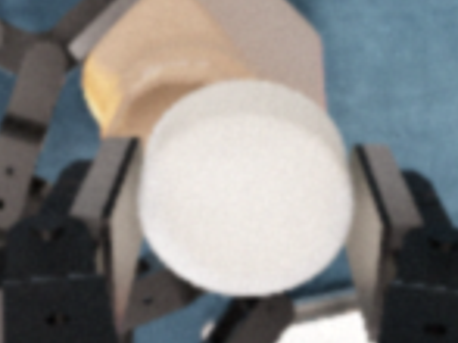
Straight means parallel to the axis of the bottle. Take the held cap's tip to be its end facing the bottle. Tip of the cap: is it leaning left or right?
Left.

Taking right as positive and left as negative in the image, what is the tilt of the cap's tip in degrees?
-6.5°

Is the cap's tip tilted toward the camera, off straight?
Yes.

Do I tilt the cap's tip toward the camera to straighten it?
No.

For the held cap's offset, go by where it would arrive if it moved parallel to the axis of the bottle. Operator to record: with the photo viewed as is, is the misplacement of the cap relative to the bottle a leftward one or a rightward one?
Rightward

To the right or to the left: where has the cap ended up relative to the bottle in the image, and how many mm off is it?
To the right, 13.0 mm

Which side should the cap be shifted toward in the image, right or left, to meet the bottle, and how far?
Left, 13.0 mm
